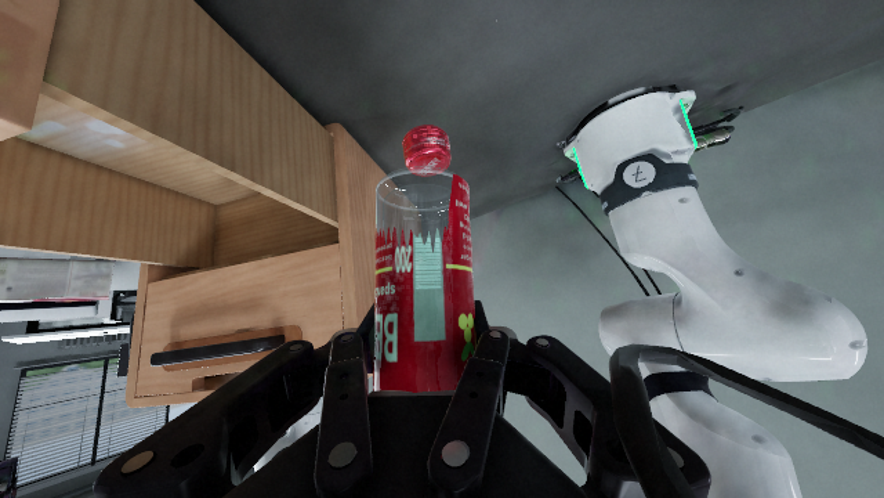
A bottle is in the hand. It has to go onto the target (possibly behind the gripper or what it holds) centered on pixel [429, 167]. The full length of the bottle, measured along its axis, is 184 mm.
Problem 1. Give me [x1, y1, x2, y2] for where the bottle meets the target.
[240, 90, 510, 360]
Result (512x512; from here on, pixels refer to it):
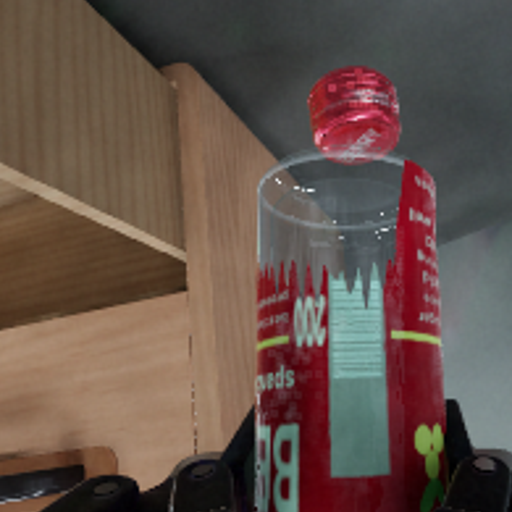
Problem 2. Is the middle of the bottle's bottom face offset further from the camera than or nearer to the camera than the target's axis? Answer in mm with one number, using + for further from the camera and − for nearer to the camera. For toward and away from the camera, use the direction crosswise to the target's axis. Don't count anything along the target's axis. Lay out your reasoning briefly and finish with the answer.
Leading end at [346, 183], target at [359, 146]
Gap along the axis ≈ 11.1 mm
Pushed straight on, it lands at [342, 151]
Its miss has a component of 2.7 px further from the camera
Scale that way ≈ 1.66 px/mm
Offset = 2.7 / 1.66 = 1.6 mm
Answer: 1.6
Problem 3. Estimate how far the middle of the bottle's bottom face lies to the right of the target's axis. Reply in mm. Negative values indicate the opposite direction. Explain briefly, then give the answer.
Leading end at [346, 183], target at [359, 146]
Gap along the axis ≈ 11.1 mm
Pushed straight on, it lands at [342, 151]
Its miss has a component of 17.6 px to the left
Scale that way ≈ 3.17 px/mm
Offset = 17.6 / 3.17 = 5.6 mm
Answer: -5.6
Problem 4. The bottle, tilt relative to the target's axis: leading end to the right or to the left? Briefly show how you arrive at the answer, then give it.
Leading end at [346, 183]
50 mm back along its center line: [349, 342]
If it were straight, that would be at [368, 341]
The difference has a component of 19.2 px to the left
At about 3.46 px/mm, that's 19.2 / 3.46 = 5.5 mm
Its rear end leans asin(5.5 / 50) = 6° that way, so its leading end points to the right
Answer: Right
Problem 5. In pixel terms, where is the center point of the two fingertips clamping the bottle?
[356, 424]
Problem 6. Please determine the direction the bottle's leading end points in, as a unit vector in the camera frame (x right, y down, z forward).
[-0.03, -0.97, 0.23]
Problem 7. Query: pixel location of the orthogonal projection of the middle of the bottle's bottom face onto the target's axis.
[364, 178]
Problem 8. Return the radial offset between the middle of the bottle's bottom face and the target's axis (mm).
5.8 mm
